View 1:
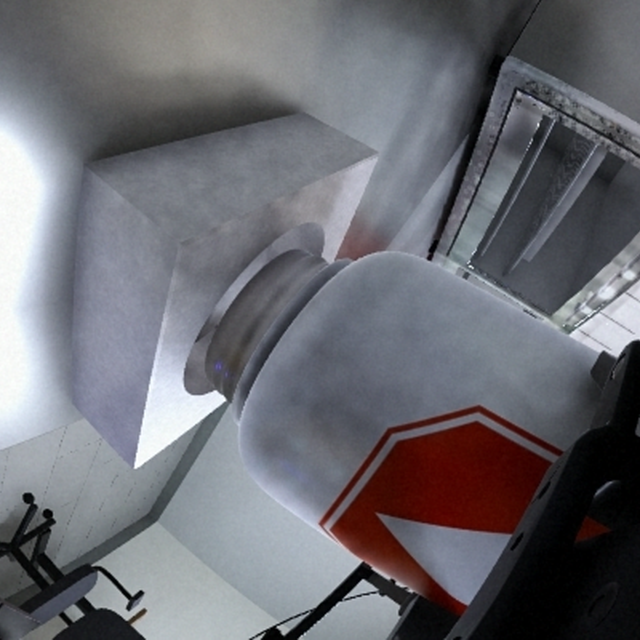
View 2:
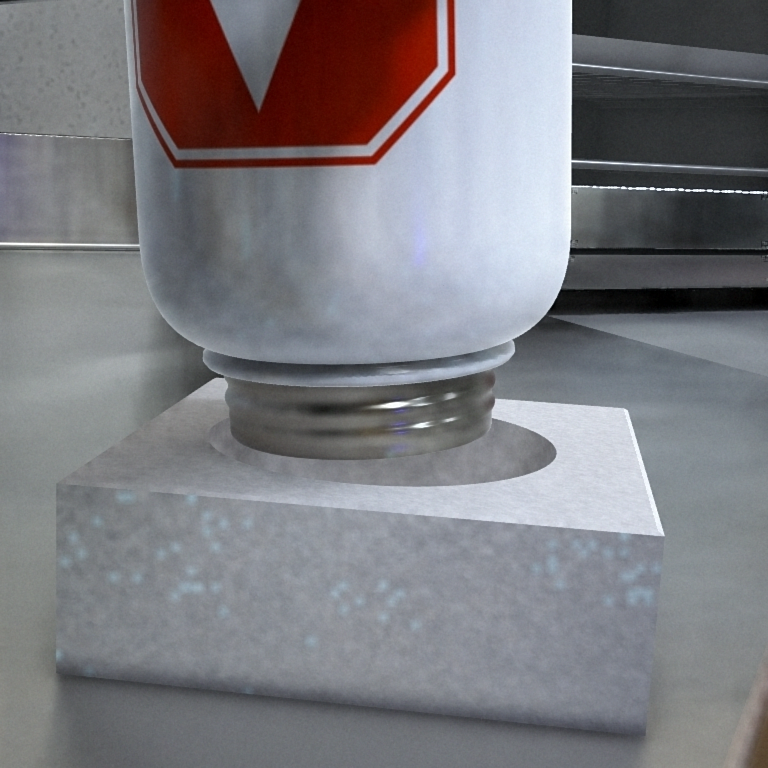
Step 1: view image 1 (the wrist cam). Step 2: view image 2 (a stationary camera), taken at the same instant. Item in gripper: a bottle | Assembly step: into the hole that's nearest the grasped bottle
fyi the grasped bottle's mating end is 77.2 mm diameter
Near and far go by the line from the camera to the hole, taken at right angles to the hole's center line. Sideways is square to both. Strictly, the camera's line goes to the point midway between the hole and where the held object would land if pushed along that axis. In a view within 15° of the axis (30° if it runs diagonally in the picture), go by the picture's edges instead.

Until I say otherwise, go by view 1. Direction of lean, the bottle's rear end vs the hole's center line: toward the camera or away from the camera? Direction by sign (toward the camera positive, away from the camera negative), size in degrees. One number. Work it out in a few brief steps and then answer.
If it were straight, the bottle would be seen about 73° from end-on
It's seen about 69° from end-on
Its rear end leans 73 - 69 = 4° toward the camera, so its leading end points away from the camera
Answer: 4

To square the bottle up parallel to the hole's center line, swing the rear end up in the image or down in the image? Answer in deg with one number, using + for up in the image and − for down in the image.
-2

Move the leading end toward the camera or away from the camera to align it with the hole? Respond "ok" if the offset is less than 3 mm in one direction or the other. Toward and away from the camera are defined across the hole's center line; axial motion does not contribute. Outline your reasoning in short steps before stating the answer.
View 1: leading end at (260, 319), hole at (260, 313)
View 2: leading end at (361, 427), hole at (382, 438)
Let g be the gap along the axis, d the offset away from view 1's camera, and s the offset downward in view 1
s ≈ 1.4 mm
In view 1 it looks 1.4 mm out along the axis: 0.95 g + 0.3 d = 1.4
In view 2 it looks -4.7 mm across the axis (right is positive): 0.79 d + 0.62 s = -4.7
Solving: g = 3.7 mm, d = -7.0 mm
Answer: Away
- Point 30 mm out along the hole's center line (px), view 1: (326, 362)
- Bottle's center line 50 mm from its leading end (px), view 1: (382, 399)
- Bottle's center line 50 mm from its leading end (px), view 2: (354, 197)
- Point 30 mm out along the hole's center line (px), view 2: (389, 306)
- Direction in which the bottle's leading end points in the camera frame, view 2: [0.03, 0.98, 0.20]
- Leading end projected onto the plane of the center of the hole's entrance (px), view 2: (360, 443)
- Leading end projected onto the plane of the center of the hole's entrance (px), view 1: (252, 313)
